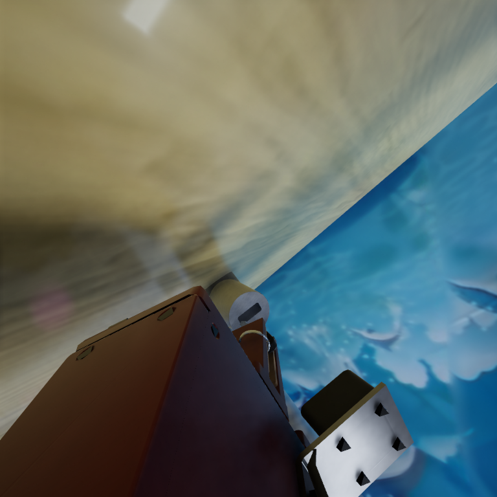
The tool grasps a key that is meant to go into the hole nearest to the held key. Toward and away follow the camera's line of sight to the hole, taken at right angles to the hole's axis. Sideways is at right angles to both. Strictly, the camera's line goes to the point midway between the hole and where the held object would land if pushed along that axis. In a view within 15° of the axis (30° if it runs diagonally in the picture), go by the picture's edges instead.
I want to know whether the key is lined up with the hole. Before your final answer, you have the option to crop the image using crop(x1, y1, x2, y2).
crop(190, 260, 290, 360)
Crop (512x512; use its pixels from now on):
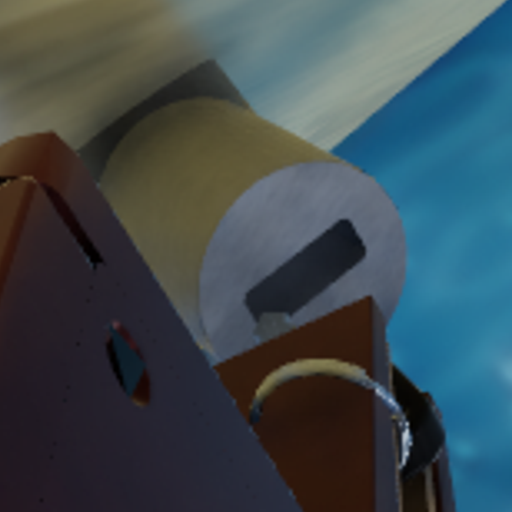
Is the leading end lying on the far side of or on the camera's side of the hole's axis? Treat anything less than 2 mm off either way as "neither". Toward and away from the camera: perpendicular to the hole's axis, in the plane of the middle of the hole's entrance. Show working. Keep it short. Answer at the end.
Leading end at [265, 317], hole at [306, 275]
Gap along the axis ≈ 2.6 mm
Pushed straight in, it lands at [256, 310]
Its miss has a component of 20.6 px towards the camera
Scale that way ≈ 6.64 px/mm
Offset = 20.6 / 6.64 = 3.1 mm
Final answer: Camera's side
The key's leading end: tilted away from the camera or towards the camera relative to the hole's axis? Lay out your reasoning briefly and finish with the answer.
Leading end at [265, 317]
10 mm back along its center line: [284, 350]
If it were straight, that would be at [301, 344]
The difference has a component of 9.0 px towards the camera
At about 6.96 px/mm, that's 9.0 / 6.96 = 1.3 mm
Its back end leans asin(1.3 / 10) = 7° that way, so its leading end points away from the camera
Final answer: Away
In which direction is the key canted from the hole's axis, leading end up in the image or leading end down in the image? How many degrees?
Up, 10°
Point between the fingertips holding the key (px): [313, 400]
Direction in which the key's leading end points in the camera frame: [-0.25, -0.19, 0.95]
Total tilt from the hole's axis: 12°
